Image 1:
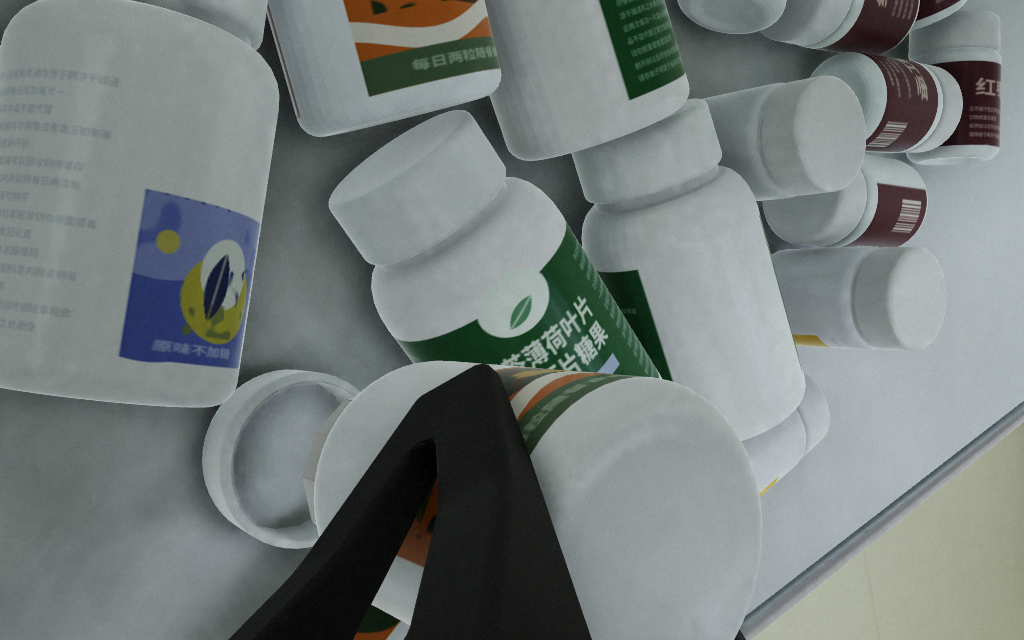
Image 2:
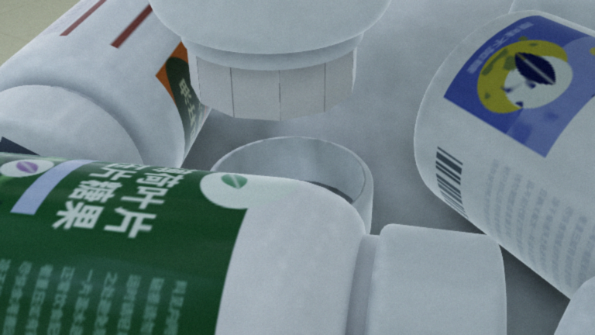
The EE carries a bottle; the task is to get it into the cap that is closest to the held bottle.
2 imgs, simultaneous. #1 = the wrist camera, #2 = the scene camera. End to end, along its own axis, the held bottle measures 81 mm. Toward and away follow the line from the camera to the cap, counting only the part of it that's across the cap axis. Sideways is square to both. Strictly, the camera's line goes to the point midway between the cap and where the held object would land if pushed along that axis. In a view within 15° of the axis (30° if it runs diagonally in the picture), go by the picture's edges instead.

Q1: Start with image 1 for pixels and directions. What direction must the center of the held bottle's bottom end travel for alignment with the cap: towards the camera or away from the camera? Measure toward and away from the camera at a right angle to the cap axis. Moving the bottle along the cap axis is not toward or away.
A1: towards
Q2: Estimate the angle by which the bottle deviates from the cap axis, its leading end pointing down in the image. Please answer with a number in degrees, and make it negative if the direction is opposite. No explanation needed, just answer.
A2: 1
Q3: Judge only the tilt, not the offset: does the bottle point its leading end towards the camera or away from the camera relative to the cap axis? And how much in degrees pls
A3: away, 1 degree
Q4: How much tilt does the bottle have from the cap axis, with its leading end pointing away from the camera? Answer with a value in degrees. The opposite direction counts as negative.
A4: 1
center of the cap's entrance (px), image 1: [309, 461]
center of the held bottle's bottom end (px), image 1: [381, 471]
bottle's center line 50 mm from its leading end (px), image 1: [527, 514]
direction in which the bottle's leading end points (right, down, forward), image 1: [-0.58, -0.01, 0.81]
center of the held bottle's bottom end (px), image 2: [274, 80]
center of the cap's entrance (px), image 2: [288, 177]
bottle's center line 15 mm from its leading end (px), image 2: [271, 10]
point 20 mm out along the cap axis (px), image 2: [284, 101]
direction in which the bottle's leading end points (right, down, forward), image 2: [0.01, 0.83, 0.56]
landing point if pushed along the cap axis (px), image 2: [280, 185]
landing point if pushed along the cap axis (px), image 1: [323, 453]
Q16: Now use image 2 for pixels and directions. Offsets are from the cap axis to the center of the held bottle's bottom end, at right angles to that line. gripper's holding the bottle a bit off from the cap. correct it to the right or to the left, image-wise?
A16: to the right
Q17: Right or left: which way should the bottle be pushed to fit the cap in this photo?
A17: It should be pushed to the right.
